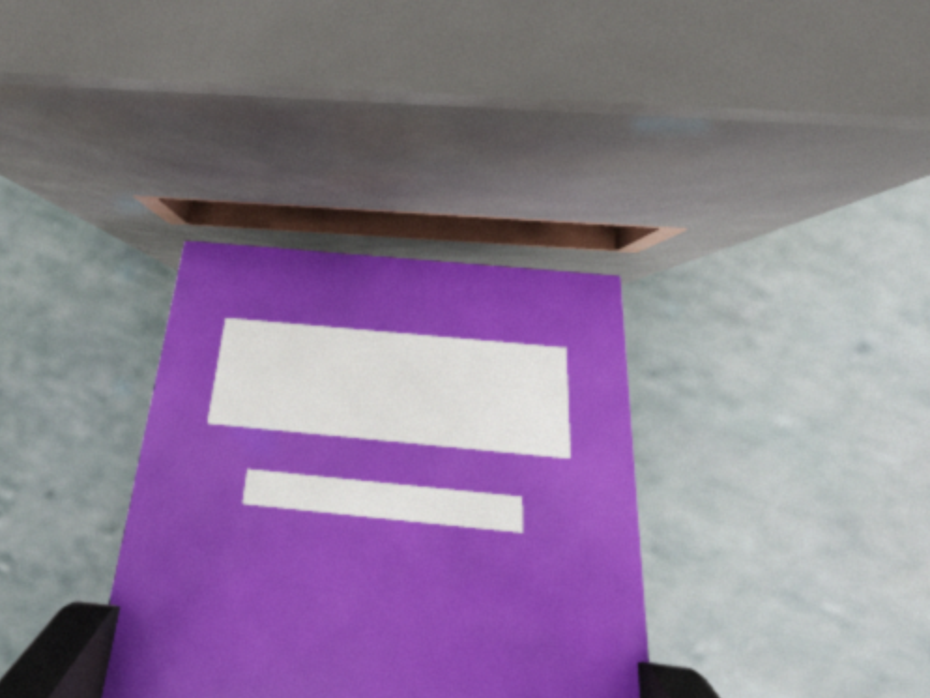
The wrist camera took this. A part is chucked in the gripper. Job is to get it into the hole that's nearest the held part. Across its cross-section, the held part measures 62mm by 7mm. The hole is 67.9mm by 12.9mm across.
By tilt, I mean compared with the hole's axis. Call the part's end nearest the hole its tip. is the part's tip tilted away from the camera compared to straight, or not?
yes
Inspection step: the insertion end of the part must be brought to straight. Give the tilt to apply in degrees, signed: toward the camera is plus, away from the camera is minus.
8°
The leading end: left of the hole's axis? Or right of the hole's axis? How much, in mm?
0 mm
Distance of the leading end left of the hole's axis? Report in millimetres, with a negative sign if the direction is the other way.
0
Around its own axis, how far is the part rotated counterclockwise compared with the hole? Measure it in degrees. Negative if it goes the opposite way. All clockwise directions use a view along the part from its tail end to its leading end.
0
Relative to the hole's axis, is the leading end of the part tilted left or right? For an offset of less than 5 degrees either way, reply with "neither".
neither
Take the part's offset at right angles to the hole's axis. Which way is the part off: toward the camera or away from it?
Away from the camera, 2 mm.
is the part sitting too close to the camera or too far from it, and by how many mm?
too far from the camera, 2 mm
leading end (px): (397, 265)
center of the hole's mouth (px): (400, 225)
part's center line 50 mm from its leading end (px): (369, 663)
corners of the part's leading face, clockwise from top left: (183, 239), (621, 274), (600, 290), (197, 256)
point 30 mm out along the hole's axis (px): (388, 437)
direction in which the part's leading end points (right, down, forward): [0.09, -0.94, 0.32]
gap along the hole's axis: 6 mm
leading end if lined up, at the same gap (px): (398, 263)
